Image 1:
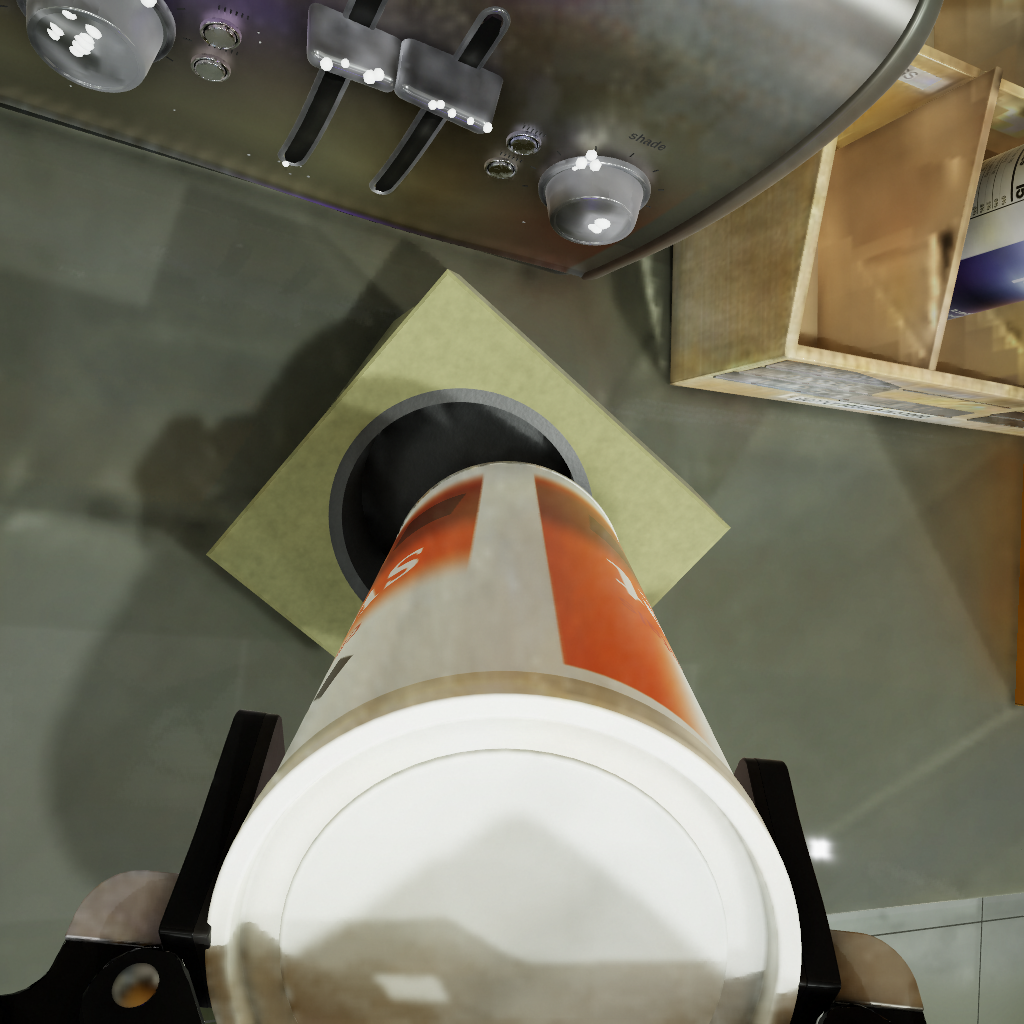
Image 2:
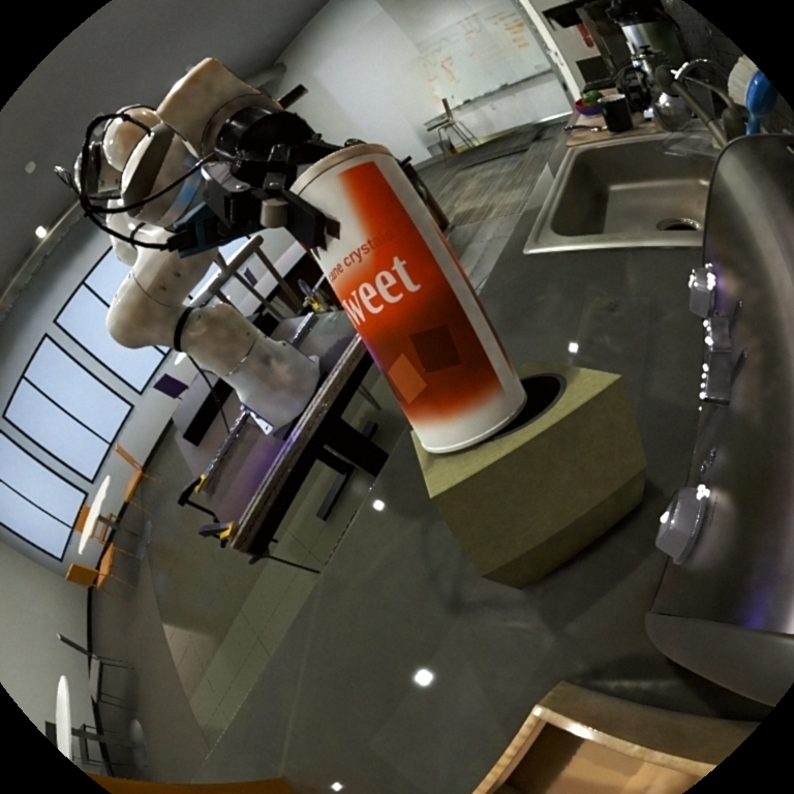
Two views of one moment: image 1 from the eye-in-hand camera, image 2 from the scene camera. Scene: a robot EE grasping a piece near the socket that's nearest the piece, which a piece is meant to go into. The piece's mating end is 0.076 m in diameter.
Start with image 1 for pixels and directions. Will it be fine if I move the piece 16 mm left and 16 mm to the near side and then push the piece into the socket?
Yes. It's already straight, so go ahead.
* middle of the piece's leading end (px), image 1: (507, 575)
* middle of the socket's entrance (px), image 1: (461, 521)
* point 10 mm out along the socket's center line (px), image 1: (459, 529)
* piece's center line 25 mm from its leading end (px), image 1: (506, 599)
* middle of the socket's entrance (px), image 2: (506, 406)
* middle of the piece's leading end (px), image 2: (473, 418)
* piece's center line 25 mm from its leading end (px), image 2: (457, 385)
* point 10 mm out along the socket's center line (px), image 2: (499, 393)
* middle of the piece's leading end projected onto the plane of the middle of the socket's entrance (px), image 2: (476, 422)
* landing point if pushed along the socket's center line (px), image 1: (507, 572)

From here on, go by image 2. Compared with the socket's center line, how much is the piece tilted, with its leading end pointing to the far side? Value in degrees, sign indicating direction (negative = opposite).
0.8

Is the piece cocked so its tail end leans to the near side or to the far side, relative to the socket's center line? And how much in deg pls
0.8° to the near side
